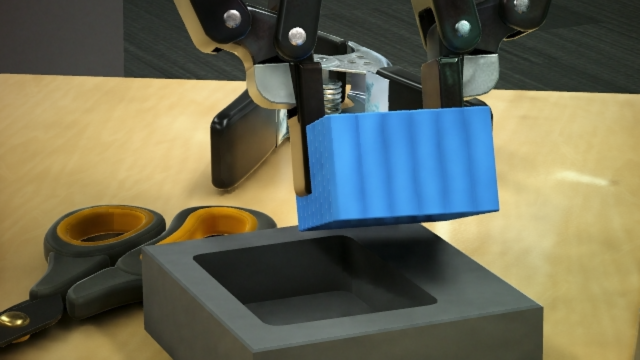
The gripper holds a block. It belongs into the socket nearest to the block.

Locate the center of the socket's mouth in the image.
(311, 278)
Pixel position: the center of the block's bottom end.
(395, 222)
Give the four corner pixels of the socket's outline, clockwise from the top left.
(188, 255), (347, 233), (442, 302), (270, 329)
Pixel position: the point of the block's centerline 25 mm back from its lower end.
(389, 134)
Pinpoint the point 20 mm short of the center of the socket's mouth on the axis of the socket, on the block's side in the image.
(310, 210)
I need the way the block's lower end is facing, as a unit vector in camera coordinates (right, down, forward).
[0.07, 1.00, -0.05]
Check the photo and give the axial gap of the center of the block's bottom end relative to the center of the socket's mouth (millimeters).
13 mm
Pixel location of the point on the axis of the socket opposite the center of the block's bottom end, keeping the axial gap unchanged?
(310, 233)
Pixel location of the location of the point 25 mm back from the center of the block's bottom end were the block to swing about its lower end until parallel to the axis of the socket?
(395, 137)
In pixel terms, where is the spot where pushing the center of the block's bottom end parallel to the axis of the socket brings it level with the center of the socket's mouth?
(395, 267)
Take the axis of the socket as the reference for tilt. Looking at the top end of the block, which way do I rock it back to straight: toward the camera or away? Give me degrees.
Toward the camera, 20°
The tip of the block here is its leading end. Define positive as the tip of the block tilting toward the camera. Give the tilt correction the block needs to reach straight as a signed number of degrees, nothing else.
-20
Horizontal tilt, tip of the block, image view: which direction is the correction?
Left
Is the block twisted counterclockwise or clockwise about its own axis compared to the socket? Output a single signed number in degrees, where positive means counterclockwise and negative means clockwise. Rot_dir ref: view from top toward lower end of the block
-11
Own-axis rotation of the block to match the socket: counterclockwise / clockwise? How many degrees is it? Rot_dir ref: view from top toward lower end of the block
counterclockwise, 11°
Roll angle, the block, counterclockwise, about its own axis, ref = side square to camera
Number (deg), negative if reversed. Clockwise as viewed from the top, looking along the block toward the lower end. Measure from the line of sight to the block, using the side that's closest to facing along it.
12
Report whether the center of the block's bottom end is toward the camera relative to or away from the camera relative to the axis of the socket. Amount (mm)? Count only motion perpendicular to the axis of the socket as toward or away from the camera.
away, 9 mm
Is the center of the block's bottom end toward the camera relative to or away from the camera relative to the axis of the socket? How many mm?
away, 9 mm
